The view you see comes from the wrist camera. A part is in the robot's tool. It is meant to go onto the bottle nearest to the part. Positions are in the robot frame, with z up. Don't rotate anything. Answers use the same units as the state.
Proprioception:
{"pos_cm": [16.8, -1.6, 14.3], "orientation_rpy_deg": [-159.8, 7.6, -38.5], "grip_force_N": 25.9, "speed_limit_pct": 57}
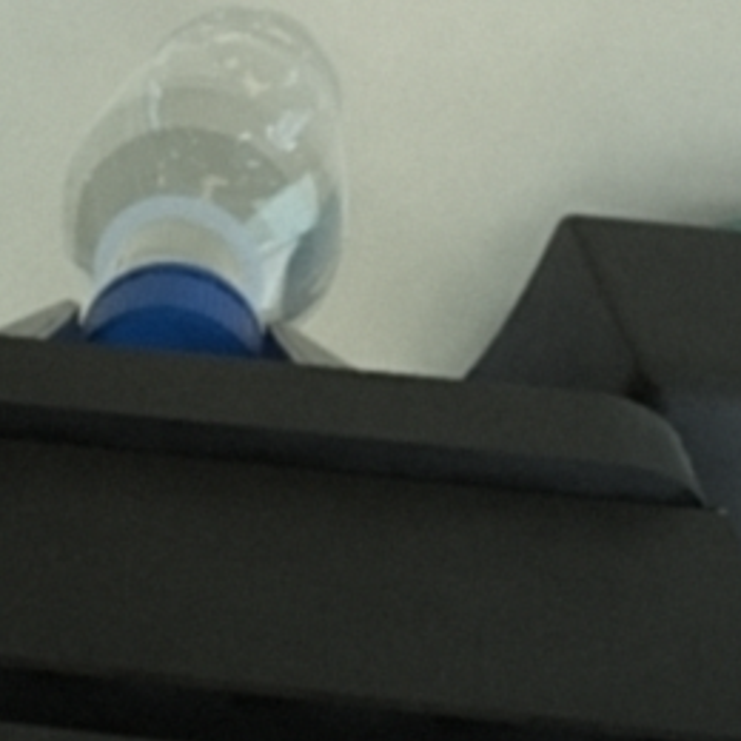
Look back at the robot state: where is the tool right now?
[16.8, -1.6, 14.3]
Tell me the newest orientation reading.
[-159.8, 7.6, -38.5]
